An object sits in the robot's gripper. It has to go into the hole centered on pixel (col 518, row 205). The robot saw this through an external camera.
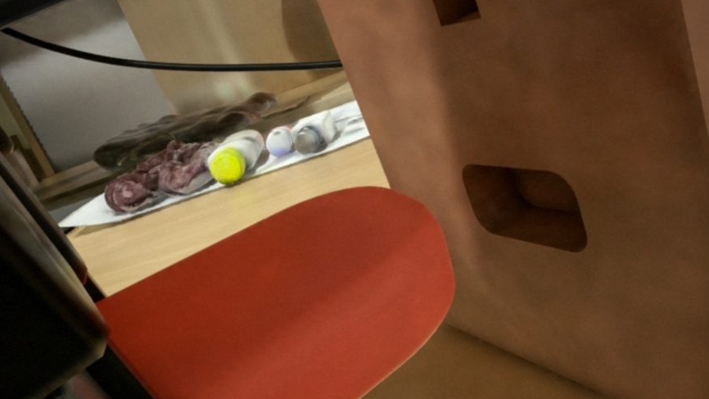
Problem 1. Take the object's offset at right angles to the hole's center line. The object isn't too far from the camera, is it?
No, it isn't.
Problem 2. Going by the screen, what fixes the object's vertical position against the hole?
Bring it lower
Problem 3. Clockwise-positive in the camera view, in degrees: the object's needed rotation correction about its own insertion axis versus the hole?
-11°
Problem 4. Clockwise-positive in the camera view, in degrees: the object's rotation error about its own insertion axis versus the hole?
11°
